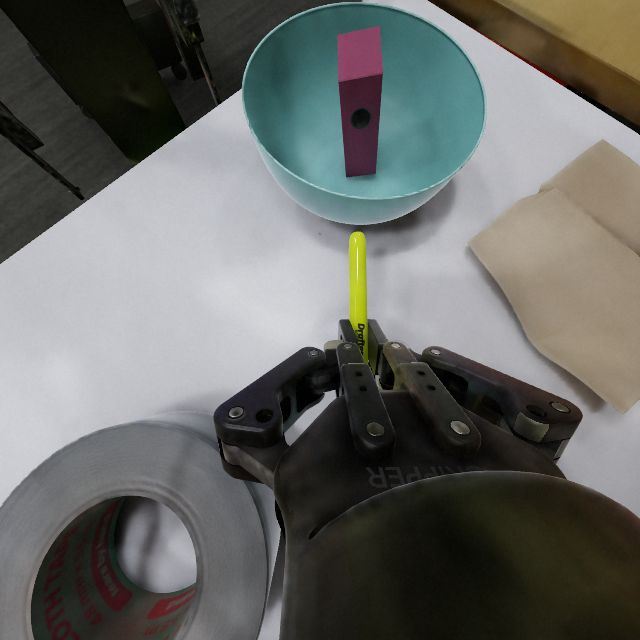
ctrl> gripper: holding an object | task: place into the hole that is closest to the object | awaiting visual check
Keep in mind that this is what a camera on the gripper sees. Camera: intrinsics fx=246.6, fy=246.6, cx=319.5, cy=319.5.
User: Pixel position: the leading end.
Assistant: (357, 233)

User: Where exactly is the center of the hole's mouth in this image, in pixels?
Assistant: (360, 118)

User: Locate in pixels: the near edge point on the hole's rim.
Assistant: (360, 109)

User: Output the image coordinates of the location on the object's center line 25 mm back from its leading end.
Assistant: (357, 269)

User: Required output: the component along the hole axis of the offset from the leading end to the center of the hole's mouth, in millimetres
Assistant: 87

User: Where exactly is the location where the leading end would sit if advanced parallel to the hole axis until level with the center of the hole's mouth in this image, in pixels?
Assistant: (353, 130)

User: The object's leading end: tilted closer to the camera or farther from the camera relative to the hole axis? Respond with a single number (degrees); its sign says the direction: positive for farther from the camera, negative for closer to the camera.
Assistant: -10

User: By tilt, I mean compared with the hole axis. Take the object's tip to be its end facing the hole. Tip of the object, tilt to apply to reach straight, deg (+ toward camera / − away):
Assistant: -10°

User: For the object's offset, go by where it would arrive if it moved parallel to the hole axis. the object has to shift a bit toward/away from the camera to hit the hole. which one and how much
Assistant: toward, 8 mm

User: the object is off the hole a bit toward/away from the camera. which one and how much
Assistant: away, 8 mm
